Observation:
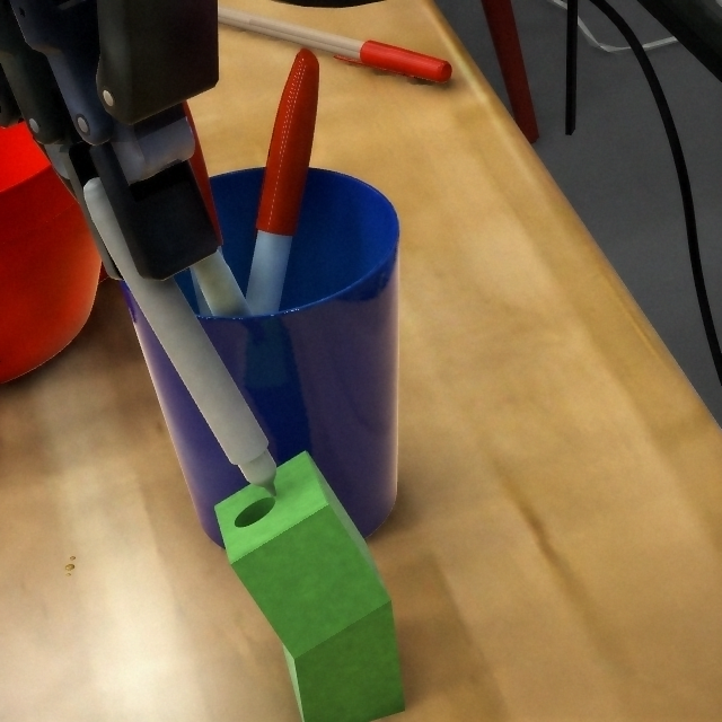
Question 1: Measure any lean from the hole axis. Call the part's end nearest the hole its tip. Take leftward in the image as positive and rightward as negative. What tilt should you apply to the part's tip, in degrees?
-3°
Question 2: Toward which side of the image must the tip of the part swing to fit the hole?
Right
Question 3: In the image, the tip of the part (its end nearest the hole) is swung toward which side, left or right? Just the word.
left
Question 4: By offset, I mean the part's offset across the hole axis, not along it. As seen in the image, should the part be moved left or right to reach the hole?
Left
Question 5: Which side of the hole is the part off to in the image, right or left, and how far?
Right, 6.9 mm
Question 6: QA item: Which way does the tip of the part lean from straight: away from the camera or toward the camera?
The tip leans 5° away from the camera.
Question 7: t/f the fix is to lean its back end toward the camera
false
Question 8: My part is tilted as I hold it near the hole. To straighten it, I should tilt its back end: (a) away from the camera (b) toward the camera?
a
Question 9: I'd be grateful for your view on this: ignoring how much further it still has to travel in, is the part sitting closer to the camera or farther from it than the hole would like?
farther
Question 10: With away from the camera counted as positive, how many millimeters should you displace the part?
-1.6 mm
